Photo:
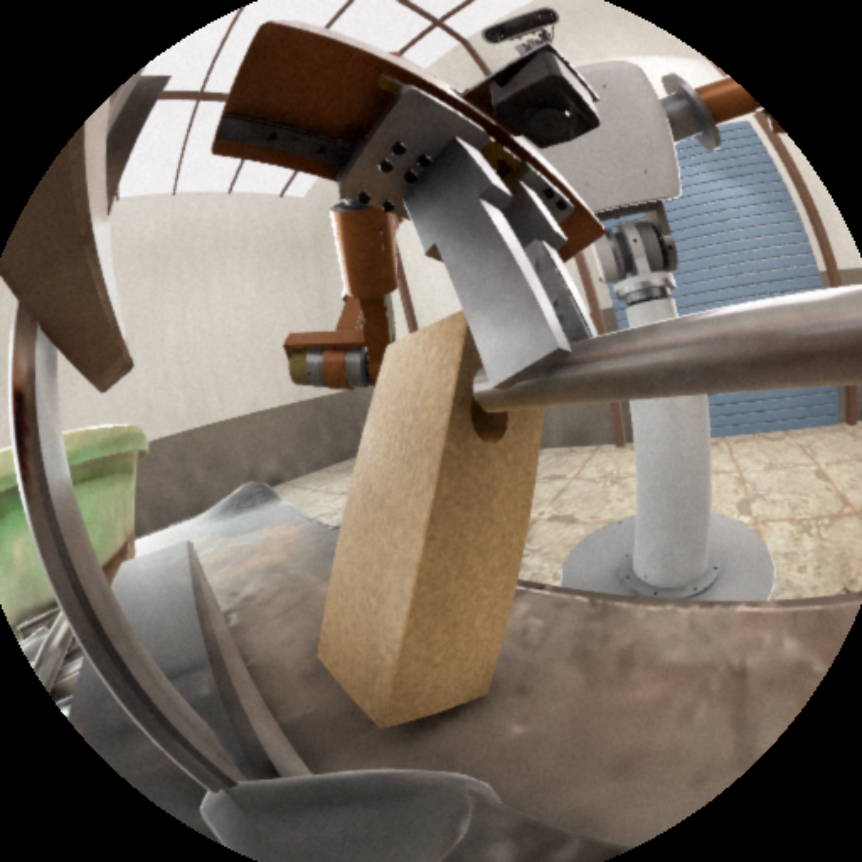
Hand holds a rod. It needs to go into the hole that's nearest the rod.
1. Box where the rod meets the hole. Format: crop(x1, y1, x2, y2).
crop(380, 250, 740, 610)
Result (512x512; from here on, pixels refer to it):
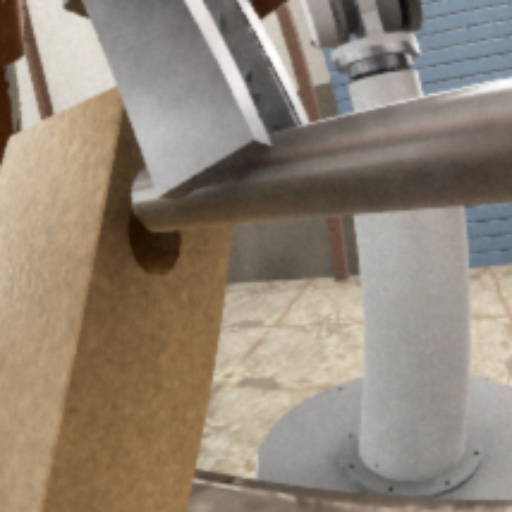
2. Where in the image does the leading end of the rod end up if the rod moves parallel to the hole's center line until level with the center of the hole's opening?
(138, 202)
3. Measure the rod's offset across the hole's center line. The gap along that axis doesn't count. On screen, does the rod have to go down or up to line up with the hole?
Down
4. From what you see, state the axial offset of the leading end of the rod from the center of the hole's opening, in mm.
2.1 mm
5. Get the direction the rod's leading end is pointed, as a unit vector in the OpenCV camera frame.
[-0.64, 0.06, 0.77]
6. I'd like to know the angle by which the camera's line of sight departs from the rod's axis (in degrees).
50.4°
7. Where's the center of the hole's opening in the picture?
(156, 234)
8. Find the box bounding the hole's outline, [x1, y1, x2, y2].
[127, 193, 181, 277]
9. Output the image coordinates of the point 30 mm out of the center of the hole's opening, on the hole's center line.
(314, 215)
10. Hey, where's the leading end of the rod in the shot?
(147, 201)
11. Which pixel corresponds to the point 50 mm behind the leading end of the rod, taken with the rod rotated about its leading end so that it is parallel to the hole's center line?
(455, 149)
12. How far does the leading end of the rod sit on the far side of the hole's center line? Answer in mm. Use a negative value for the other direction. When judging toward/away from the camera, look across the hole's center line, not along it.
-3.6
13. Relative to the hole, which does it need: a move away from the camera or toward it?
away
